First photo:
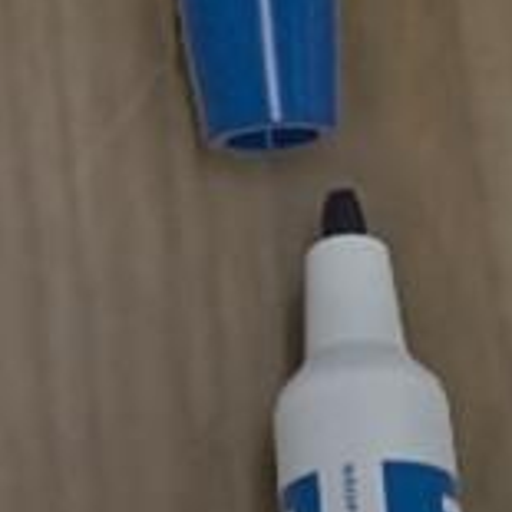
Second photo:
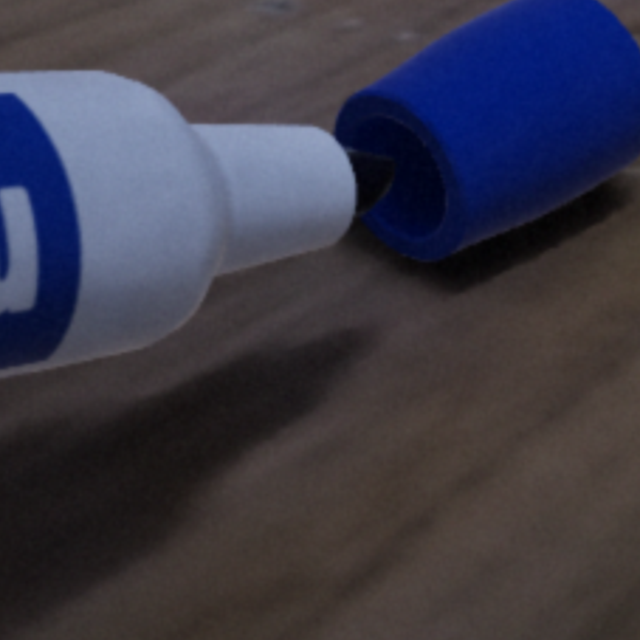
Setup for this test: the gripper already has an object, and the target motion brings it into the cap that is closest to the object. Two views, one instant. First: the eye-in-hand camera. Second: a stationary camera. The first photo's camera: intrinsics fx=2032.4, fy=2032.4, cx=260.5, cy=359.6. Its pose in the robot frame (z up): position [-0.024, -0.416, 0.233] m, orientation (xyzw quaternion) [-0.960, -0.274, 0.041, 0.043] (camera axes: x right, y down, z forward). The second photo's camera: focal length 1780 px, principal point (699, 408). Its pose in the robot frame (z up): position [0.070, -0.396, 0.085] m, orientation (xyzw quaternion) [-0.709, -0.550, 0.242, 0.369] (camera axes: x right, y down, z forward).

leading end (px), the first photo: (335, 185)
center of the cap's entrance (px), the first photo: (272, 139)
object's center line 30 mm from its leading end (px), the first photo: (358, 438)
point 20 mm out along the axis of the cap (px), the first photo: (289, 314)
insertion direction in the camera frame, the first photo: [-0.10, -0.99, 0.11]
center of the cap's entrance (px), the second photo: (396, 178)
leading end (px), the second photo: (391, 183)
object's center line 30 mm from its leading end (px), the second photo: (63, 224)
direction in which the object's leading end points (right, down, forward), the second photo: [0.55, -0.19, 0.81]
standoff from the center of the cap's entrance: 7 mm
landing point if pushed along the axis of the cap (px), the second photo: (453, 149)
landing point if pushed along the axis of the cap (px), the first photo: (328, 122)
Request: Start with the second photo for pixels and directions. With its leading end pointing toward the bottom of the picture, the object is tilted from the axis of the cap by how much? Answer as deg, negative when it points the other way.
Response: 14
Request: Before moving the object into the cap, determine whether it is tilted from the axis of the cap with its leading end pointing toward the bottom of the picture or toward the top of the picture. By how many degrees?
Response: down, 14°
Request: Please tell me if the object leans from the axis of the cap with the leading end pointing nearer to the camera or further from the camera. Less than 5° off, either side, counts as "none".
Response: further
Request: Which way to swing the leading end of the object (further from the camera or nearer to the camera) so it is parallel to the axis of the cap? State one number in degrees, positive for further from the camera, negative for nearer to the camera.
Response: -11
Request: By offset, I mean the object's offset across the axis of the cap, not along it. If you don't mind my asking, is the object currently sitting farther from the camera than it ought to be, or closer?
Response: closer
